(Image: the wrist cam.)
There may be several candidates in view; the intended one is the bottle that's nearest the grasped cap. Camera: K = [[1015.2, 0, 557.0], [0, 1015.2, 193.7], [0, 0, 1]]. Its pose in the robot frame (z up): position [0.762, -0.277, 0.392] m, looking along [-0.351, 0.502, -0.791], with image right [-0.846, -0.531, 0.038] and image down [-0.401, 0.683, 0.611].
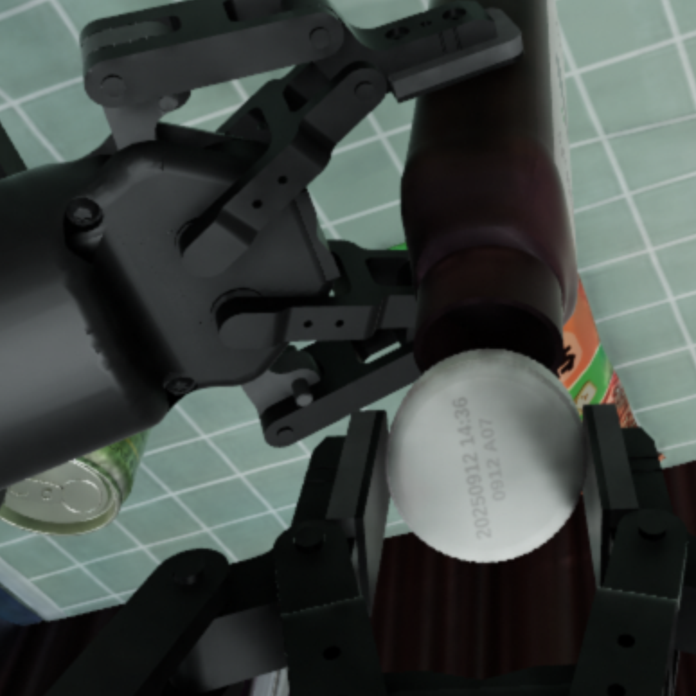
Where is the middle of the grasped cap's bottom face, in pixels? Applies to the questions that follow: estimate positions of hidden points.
[488, 444]

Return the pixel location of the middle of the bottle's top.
[488, 352]

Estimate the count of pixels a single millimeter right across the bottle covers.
4.4

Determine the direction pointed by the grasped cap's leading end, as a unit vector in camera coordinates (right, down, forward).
[-0.05, 0.02, 1.00]

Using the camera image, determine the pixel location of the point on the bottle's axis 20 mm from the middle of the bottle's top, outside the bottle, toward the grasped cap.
[487, 420]

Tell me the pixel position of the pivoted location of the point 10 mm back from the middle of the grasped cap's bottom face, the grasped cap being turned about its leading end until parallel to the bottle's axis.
[487, 483]

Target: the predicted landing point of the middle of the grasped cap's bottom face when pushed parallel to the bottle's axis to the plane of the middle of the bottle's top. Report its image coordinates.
[489, 367]

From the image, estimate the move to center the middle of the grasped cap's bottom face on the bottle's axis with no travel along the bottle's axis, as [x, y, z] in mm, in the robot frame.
[2.8, -4.4, 0.0]

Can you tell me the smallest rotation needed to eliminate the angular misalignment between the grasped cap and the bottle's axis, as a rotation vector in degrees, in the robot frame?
[-33, -20, 0]

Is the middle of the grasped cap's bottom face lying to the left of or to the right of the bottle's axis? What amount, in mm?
0.3 mm right

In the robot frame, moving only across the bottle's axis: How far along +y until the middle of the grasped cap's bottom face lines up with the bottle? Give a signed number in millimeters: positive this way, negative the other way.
-4.4

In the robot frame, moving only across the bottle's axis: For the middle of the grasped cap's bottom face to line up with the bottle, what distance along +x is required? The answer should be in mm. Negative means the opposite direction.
2.8

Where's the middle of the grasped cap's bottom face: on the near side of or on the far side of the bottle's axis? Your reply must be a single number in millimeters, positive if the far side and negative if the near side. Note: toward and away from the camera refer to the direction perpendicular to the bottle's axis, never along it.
5.2

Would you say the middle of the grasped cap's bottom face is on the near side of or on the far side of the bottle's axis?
Far side

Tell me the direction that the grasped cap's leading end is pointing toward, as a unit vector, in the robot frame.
[-0.32, 0.54, -0.78]

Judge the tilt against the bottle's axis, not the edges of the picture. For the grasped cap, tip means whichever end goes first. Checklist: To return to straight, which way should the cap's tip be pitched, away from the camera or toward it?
The tip should be pitched 39° toward the camera.
